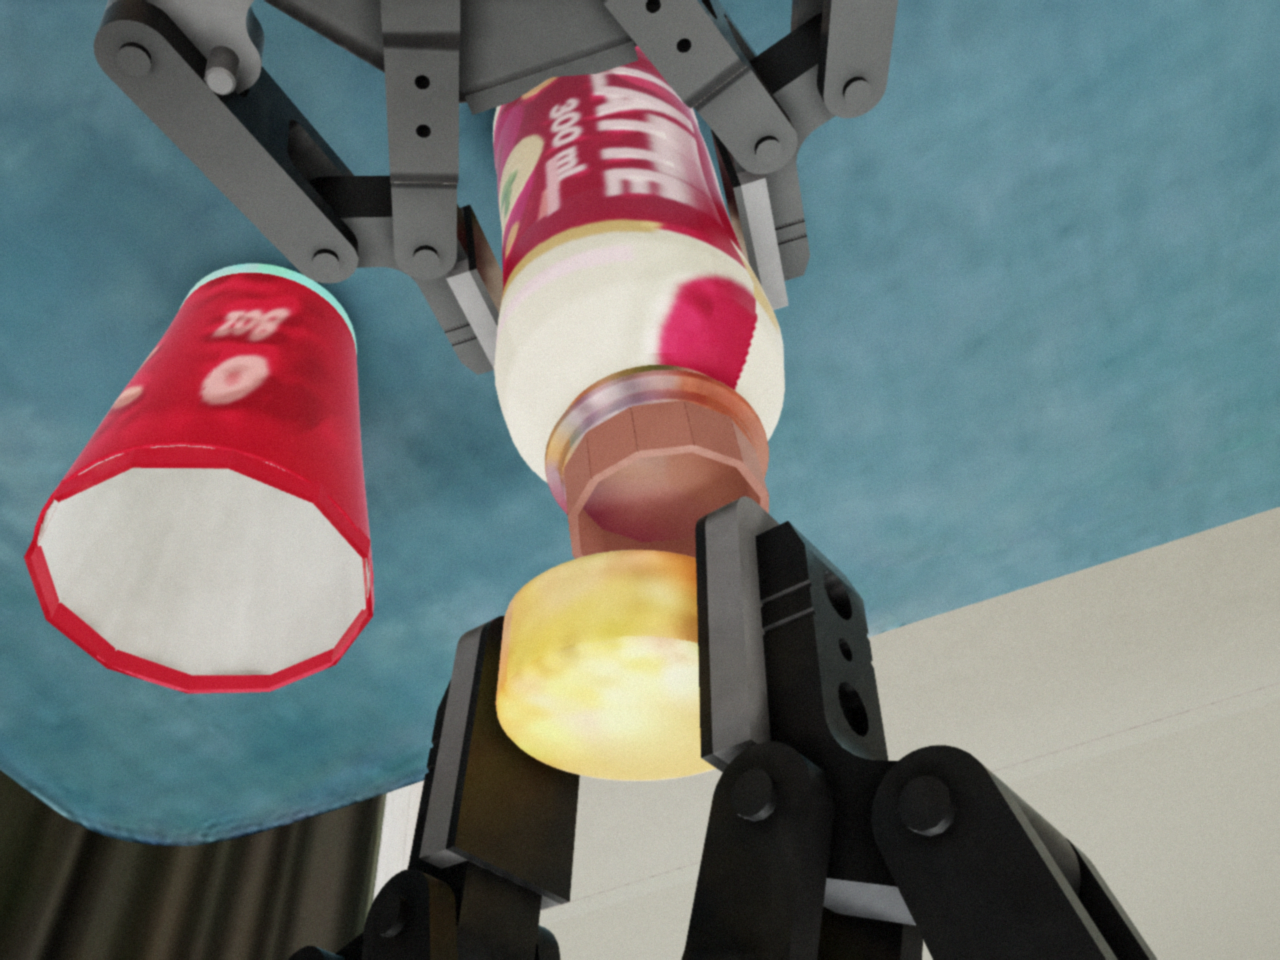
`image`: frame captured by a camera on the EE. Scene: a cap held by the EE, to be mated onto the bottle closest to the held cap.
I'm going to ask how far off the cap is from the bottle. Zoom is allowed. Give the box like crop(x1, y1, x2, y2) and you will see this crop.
crop(440, 290, 970, 820)
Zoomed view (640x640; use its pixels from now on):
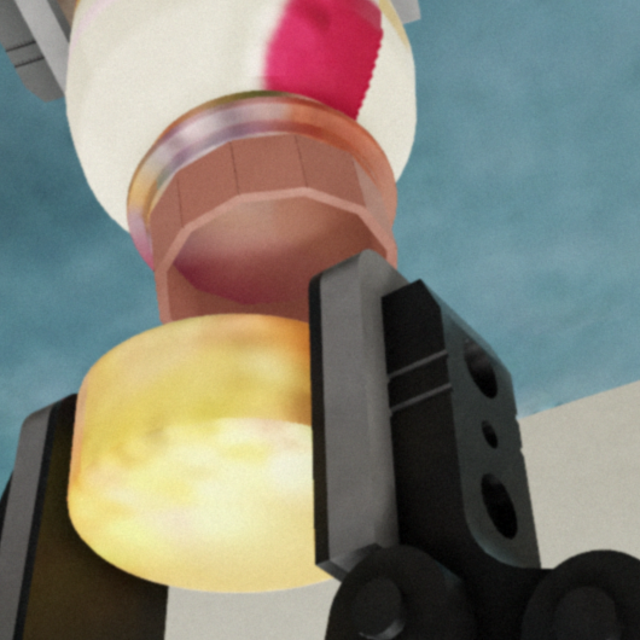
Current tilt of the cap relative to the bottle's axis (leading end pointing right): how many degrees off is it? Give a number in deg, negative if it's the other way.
8
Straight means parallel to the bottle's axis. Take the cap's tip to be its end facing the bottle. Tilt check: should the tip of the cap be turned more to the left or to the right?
left
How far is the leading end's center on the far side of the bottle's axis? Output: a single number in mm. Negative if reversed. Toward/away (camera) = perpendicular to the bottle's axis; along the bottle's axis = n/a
-1.5
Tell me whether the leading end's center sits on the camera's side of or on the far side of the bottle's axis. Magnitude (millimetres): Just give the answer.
camera's side, 1.5 mm
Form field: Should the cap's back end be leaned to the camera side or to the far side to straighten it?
The back end should be leaned 7° to the camera side.
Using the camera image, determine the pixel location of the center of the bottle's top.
[277, 285]
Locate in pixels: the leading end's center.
[238, 403]
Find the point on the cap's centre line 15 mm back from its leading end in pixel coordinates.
[236, 513]
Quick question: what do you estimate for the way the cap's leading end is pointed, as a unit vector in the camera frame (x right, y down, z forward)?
[0.02, -0.73, 0.68]
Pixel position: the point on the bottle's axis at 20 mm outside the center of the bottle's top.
[298, 394]
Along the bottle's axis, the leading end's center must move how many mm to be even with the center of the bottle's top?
21.2 mm
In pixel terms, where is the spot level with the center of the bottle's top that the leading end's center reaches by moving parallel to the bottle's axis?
[221, 286]
